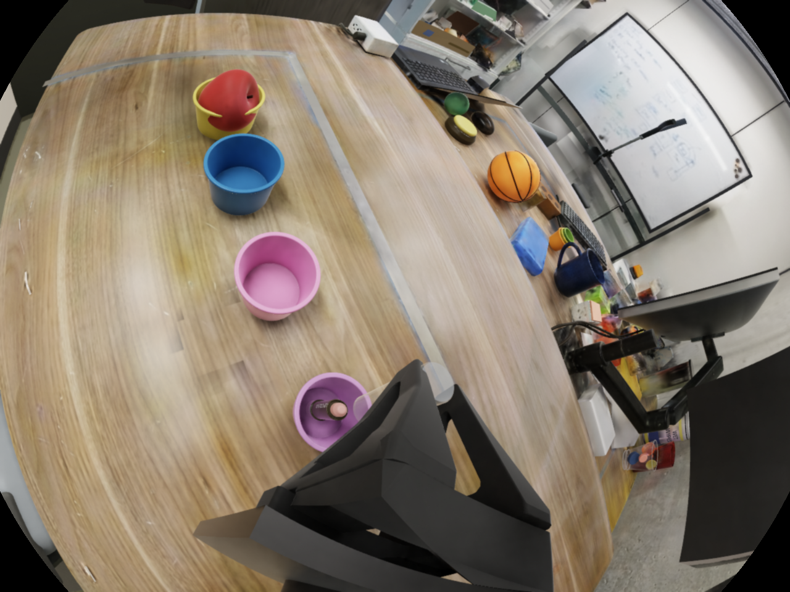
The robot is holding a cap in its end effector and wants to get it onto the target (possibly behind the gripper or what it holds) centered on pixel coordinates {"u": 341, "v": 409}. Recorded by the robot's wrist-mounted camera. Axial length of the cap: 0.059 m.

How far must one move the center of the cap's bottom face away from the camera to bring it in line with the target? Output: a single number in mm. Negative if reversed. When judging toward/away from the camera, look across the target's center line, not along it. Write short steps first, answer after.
Leading end at (368, 411), target at (341, 409)
Gap along the axis ≈ 36.1 mm
Pushed straight on, it lands at (346, 411)
Its miss has a component of 4.6 px further from the camera
Scale that way ≈ 1.39 px/mm
Offset = 4.6 / 1.39 = 3.3 mm
Final answer: -3.3
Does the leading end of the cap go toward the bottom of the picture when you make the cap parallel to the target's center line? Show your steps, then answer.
Leading end at (368, 411)
50 mm back along its center line: (425, 388)
If it were straight, that would be at (417, 409)
The difference has a component of 20.3 px toward the top of the picture
At about 2.24 px/mm, that's 20.3 / 2.24 = 9.1 mm
Its tail end leans asin(9.1 / 50) = 10° that way, so its leading end points toward the bottom of the picture
Final answer: no
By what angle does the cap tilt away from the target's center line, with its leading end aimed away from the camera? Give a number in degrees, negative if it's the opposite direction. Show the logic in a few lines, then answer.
Leading end at (368, 411)
50 mm back along its center line: (425, 388)
If it were straight, that would be at (417, 409)
The difference has a component of 11.5 px further from the camera
At about 1.89 px/mm, that's 11.5 / 1.89 = 6.1 mm
Its tail end leans asin(6.1 / 50) = 7° that way, so its leading end points nearer to the camera
Final answer: -7
